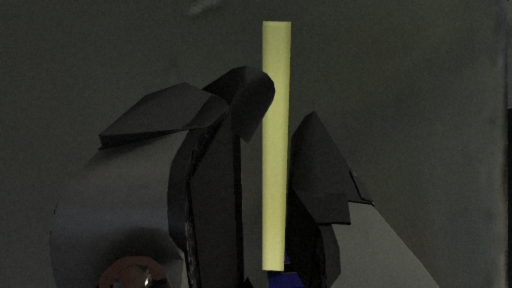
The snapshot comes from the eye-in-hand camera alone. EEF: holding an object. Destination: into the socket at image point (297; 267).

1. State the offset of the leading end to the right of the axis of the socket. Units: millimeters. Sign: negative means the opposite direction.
-6.2
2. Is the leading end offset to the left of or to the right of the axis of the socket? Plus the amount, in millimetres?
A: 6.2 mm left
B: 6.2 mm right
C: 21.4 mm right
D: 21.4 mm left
A
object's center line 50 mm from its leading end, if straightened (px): [263, 77]
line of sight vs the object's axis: 43°
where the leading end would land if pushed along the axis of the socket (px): [273, 271]
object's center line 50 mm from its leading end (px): [275, 98]
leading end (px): [273, 267]
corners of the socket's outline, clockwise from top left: [282, 263], [311, 262], [313, 271], [283, 272]
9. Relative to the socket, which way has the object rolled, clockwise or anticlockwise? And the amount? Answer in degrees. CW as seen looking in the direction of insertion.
clockwise, 5°
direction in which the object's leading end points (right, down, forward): [0.01, 0.82, 0.57]
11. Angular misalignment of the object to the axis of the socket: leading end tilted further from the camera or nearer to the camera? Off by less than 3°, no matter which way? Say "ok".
further
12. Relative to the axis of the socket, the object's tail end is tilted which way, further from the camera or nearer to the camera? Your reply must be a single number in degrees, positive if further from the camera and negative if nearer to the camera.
-13
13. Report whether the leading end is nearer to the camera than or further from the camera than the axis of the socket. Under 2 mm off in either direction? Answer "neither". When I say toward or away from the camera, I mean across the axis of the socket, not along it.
neither
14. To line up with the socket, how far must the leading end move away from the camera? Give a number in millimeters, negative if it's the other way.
1.4
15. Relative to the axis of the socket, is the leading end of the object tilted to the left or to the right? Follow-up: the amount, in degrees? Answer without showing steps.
left, 3°
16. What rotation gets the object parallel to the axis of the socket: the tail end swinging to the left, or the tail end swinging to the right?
left
